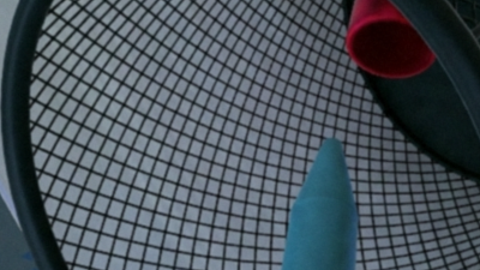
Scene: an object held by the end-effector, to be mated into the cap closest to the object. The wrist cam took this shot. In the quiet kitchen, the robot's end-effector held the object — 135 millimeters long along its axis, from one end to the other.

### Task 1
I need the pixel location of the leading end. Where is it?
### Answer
(332, 141)

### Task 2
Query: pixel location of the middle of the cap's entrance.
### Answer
(390, 48)

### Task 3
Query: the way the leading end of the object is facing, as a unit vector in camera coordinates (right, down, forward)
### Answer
[0.13, -0.79, 0.60]

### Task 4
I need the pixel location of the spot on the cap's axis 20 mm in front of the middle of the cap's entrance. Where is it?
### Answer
(377, 135)

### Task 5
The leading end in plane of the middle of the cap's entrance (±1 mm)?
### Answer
no

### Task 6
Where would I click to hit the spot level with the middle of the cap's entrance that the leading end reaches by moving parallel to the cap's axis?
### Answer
(349, 53)

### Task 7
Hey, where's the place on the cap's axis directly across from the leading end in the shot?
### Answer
(376, 138)

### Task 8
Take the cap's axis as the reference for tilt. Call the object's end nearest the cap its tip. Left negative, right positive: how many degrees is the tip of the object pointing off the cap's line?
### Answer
-4°

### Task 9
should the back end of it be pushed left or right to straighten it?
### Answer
left

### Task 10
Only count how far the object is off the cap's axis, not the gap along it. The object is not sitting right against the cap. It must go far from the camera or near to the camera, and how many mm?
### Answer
Near to the camera, by 3 mm.

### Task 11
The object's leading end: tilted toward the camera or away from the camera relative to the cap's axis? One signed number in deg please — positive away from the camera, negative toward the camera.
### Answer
-1
